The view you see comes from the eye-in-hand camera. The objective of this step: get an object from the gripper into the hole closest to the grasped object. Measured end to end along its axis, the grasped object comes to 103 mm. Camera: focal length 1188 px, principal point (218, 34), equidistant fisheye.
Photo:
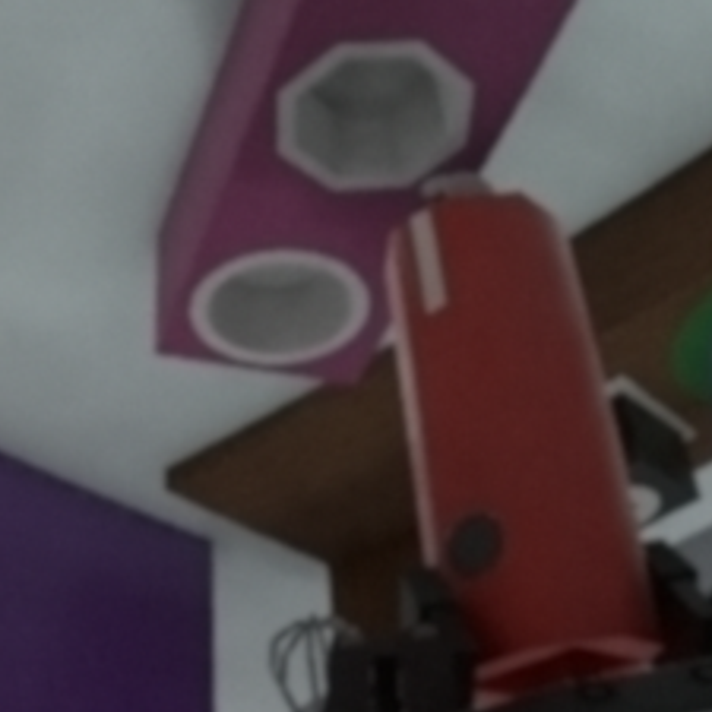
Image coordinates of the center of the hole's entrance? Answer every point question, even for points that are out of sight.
(374, 119)
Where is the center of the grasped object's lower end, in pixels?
(460, 188)
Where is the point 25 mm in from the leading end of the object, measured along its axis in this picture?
(481, 287)
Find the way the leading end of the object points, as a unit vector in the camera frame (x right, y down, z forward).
[-0.03, -0.68, 0.73]
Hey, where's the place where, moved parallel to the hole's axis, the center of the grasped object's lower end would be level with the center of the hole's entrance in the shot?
(444, 120)
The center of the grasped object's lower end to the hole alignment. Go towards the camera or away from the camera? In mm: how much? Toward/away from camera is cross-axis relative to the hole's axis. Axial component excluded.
4.6 mm towards
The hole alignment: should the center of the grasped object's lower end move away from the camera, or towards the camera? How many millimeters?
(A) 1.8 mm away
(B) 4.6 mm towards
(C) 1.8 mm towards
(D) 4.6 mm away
B
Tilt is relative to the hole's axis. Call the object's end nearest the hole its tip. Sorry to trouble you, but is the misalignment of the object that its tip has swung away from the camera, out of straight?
No
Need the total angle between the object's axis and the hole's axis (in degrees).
6
